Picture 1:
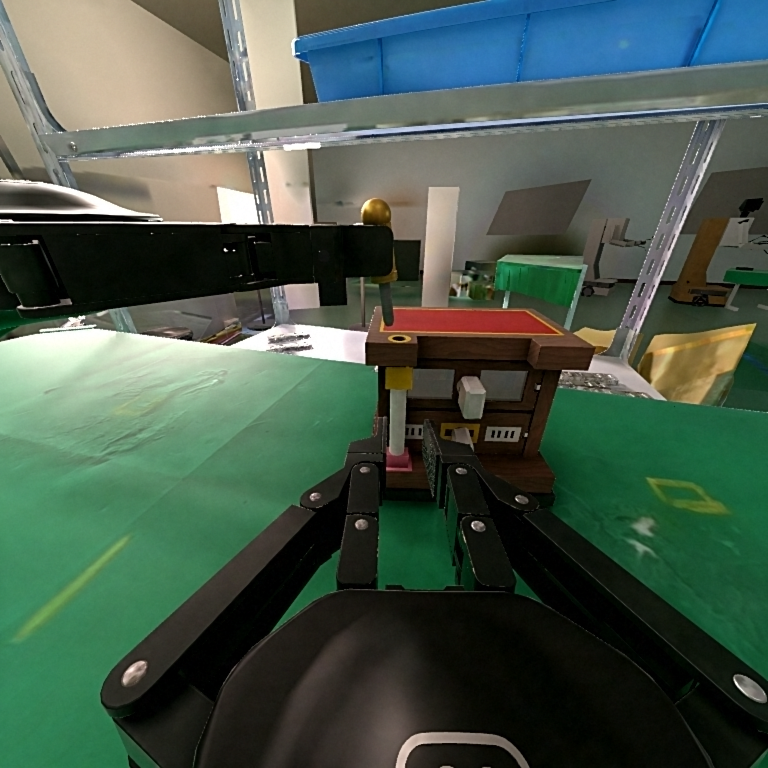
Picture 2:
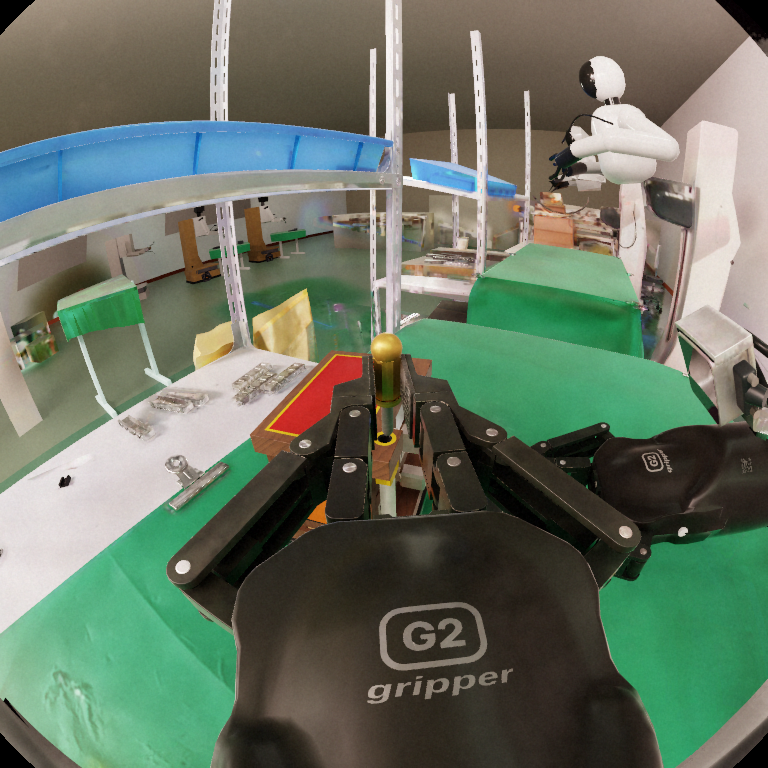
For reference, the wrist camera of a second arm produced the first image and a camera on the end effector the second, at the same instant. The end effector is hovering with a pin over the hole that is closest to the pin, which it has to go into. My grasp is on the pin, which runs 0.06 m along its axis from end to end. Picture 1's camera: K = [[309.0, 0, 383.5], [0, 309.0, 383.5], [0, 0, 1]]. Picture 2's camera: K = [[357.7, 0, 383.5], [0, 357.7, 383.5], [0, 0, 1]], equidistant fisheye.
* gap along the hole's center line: 8.6 mm
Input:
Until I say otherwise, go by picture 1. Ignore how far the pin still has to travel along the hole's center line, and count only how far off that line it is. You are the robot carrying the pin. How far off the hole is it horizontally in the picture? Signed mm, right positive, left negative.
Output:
-5.8 mm
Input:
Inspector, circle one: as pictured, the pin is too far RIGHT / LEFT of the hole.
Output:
Left
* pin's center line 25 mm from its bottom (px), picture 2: [387, 397]
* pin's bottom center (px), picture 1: [389, 325]
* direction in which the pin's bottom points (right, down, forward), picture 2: [0.02, 0.79, 0.61]
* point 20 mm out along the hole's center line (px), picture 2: [383, 408]
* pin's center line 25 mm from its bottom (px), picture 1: [383, 278]
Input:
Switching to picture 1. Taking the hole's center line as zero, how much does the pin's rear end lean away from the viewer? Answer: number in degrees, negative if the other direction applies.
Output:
-3
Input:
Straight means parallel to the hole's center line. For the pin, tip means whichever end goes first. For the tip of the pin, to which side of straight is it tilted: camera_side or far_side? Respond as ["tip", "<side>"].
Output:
["tip", "far_side"]
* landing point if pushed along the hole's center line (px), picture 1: [389, 340]
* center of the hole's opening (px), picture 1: [399, 338]
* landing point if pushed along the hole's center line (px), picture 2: [388, 445]
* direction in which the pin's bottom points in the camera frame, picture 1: [0.12, 0.86, 0.50]
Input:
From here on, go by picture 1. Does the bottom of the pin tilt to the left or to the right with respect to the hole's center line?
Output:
right
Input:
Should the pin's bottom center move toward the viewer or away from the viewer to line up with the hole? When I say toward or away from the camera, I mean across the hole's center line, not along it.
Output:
away
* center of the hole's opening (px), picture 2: [384, 438]
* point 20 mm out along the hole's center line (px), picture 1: [400, 302]
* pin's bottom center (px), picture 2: [387, 433]
